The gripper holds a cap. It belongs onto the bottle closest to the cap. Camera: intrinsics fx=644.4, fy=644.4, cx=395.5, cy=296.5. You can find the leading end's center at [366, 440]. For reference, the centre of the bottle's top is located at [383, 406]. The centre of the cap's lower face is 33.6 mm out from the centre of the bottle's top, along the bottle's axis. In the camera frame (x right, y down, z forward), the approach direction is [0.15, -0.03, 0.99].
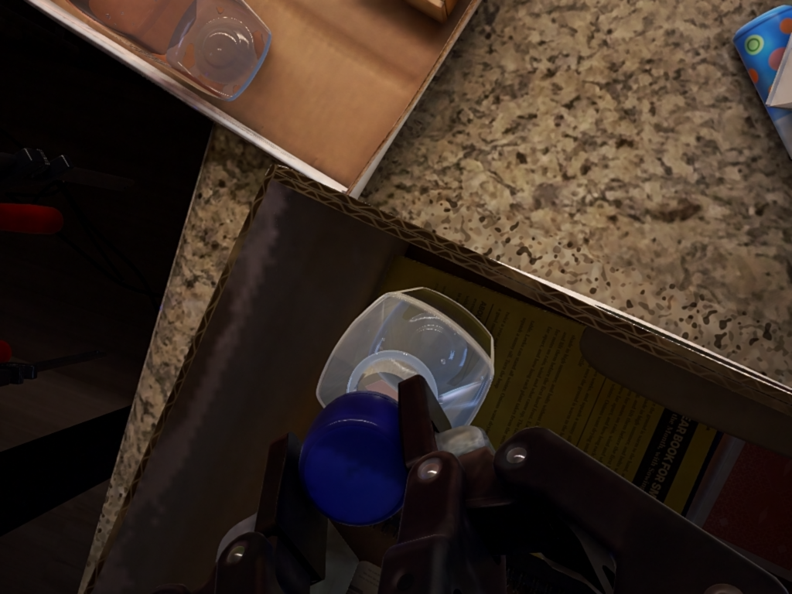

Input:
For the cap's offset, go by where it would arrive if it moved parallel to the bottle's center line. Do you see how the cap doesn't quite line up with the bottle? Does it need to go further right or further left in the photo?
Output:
It needs to go further left.

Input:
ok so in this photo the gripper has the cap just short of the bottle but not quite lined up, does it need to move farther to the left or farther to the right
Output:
farther to the left

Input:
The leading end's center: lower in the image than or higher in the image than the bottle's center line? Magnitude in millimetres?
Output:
2.8 mm lower

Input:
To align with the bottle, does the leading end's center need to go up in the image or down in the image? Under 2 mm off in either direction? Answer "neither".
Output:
up

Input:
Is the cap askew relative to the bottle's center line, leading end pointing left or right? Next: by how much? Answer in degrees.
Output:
4 degrees left

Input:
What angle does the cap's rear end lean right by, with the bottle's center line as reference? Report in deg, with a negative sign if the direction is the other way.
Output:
4

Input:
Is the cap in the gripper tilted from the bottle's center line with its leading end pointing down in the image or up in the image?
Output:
up

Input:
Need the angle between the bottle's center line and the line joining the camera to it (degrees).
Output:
15

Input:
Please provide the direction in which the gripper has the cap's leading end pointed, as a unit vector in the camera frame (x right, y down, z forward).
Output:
[0.08, -0.16, 0.98]

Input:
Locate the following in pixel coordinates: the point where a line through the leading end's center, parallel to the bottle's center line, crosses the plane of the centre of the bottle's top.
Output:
[386, 415]
